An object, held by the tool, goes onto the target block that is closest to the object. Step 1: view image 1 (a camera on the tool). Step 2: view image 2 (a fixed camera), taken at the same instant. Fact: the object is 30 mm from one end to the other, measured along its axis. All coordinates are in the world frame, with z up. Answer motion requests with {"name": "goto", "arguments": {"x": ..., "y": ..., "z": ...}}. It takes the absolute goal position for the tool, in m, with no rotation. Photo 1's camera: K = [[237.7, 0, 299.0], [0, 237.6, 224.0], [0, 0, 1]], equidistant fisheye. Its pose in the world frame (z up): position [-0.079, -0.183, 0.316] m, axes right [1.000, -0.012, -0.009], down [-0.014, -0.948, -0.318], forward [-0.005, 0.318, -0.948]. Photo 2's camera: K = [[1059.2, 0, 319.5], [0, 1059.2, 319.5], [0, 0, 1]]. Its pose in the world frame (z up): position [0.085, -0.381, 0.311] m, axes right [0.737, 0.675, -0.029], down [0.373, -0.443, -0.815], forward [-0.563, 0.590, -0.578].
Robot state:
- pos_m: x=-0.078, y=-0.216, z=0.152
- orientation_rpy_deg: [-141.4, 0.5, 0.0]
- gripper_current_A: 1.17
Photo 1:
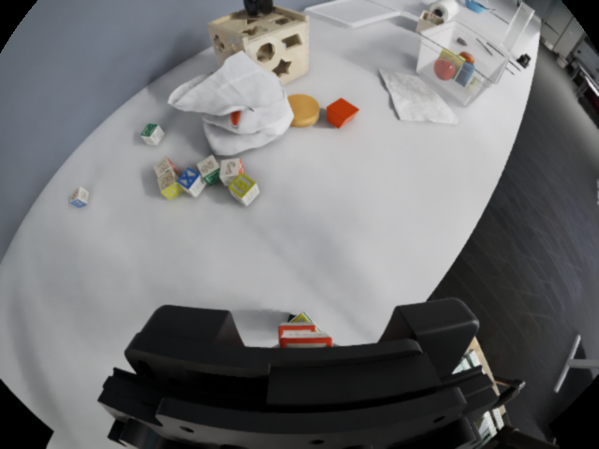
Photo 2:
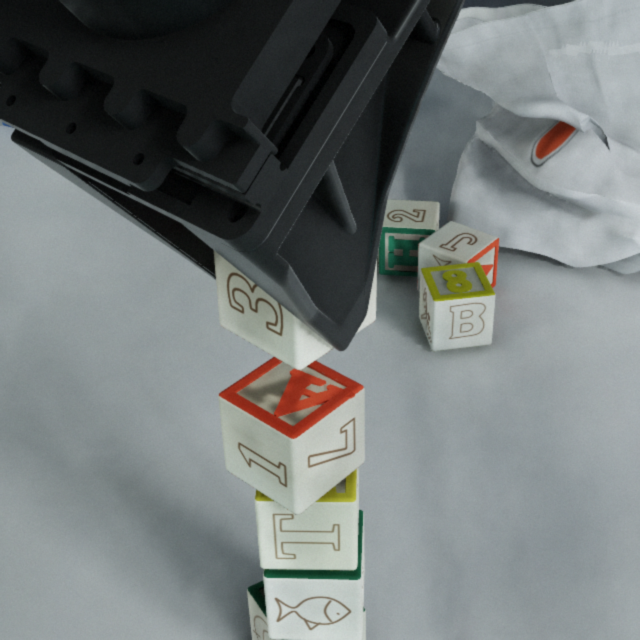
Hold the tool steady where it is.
{"name": "goto", "arguments": {"x": -0.078, "y": -0.216, "z": 0.152}}
